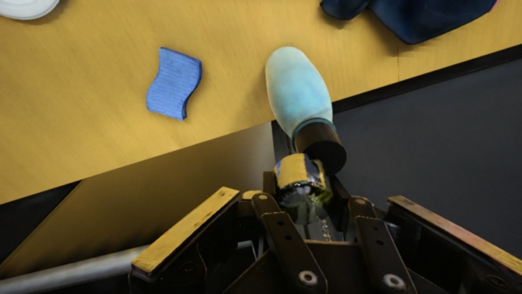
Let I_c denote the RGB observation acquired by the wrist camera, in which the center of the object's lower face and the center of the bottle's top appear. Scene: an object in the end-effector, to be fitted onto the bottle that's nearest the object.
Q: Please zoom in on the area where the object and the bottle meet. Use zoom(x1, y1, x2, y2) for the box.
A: zoom(220, 110, 380, 270)
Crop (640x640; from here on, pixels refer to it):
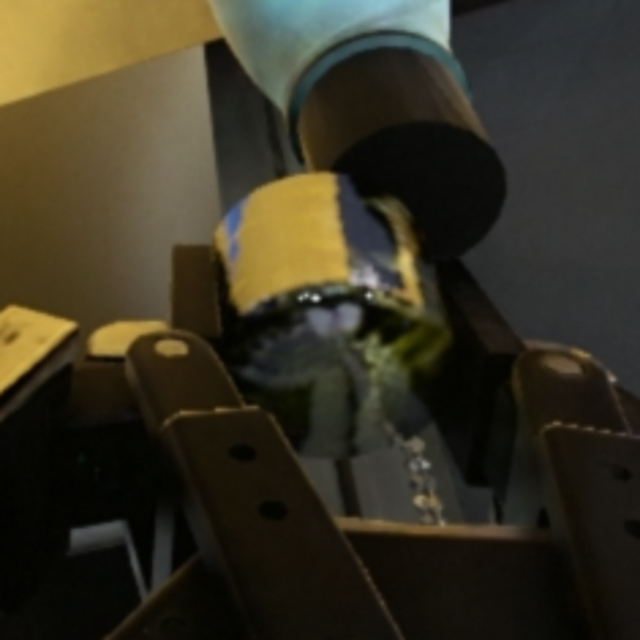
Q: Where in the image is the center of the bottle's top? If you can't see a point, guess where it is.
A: (411, 201)
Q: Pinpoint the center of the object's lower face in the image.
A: (317, 258)
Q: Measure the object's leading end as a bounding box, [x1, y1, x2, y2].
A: [209, 171, 427, 335]
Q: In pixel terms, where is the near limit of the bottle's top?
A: (391, 125)
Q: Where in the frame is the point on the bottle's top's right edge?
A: (507, 174)
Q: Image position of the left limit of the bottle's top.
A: (319, 227)
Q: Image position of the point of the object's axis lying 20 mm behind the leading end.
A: (327, 339)
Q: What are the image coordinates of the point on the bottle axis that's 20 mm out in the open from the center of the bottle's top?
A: (440, 274)
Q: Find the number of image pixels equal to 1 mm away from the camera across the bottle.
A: 4.4
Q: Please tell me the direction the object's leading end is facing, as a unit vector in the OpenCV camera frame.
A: [0.05, -0.56, 0.83]
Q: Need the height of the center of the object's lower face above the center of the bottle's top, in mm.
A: 3.2 mm
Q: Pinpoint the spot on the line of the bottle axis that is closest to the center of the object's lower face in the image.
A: (416, 212)
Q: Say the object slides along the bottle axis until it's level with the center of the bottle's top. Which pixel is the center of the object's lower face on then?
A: (314, 247)
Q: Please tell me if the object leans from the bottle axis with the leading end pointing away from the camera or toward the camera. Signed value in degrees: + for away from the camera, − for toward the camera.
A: 0
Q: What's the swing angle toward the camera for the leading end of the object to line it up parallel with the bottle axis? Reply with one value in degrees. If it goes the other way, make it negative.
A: 0
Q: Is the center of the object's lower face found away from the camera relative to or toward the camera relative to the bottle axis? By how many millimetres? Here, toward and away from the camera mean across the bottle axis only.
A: away, 4.0 mm
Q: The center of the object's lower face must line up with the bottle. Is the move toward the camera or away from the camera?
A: toward
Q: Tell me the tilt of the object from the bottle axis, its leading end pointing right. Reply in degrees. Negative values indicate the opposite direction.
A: 4
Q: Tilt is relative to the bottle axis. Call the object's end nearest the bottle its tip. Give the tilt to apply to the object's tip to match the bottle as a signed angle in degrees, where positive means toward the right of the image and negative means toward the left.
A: -4°
